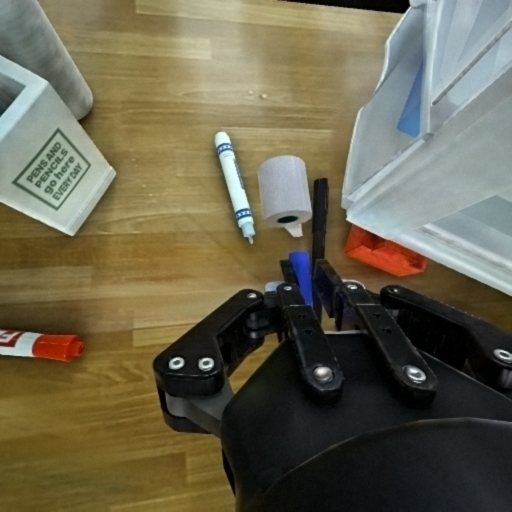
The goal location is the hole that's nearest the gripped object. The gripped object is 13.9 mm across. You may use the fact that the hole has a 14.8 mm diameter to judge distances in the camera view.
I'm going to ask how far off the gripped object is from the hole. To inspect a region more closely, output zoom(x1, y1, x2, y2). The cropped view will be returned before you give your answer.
zoom(200, 180, 330, 310)
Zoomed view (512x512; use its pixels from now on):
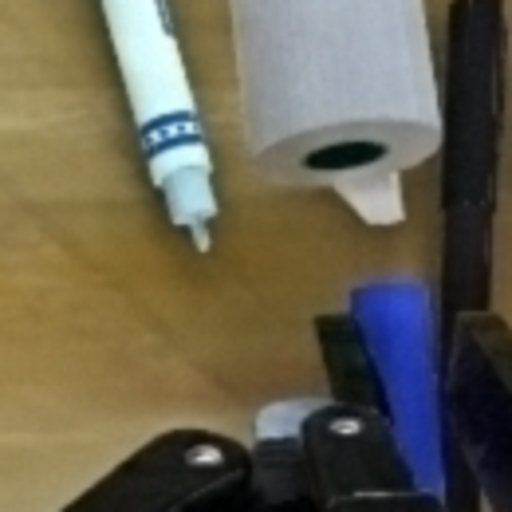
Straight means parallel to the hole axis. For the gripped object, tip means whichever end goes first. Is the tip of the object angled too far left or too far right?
Too far right
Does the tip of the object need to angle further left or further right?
Further left
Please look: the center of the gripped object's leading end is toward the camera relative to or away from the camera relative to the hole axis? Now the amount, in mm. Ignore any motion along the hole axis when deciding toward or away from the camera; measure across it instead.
Unclear from this view: somewhere between 10.0 mm toward and 1.0 mm away. A closer look or another angle would help.
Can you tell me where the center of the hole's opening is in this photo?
x=344, y=156
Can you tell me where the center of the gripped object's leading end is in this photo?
x=387, y=289
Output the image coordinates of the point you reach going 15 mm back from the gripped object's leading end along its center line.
x=394, y=374
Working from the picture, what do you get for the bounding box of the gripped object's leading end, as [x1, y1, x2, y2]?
[348, 280, 427, 297]
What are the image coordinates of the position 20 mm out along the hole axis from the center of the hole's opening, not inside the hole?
x=358, y=259
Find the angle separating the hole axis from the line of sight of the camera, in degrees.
72
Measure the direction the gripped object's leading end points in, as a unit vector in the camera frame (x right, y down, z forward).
[-0.04, -0.98, 0.20]
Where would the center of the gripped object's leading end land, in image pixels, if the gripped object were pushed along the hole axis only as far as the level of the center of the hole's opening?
x=367, y=141
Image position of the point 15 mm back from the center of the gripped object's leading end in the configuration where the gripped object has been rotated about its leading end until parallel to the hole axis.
x=399, y=374
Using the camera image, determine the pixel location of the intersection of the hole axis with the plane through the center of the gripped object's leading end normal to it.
x=363, y=299
